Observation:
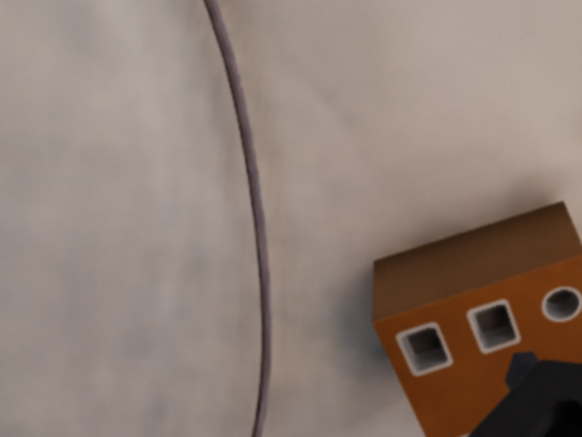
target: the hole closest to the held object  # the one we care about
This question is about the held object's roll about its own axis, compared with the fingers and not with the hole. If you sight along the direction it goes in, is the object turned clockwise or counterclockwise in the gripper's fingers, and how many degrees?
Clockwise, 12 degrees
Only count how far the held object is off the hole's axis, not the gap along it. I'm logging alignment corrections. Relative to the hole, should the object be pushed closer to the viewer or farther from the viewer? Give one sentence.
It should be pushed farther from the viewer.
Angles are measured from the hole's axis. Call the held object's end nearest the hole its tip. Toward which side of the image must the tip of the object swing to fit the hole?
Right
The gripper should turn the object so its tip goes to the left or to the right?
So the tip goes to the right.
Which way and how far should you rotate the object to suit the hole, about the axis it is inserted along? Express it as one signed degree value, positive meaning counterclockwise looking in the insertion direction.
+31°
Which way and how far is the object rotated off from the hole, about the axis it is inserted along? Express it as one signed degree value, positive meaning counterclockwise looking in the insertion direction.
-31°
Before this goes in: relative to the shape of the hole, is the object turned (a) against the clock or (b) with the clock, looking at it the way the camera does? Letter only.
b
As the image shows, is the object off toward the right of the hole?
Yes
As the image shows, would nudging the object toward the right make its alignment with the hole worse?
Yes
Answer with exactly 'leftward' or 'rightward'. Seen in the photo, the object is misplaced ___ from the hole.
rightward
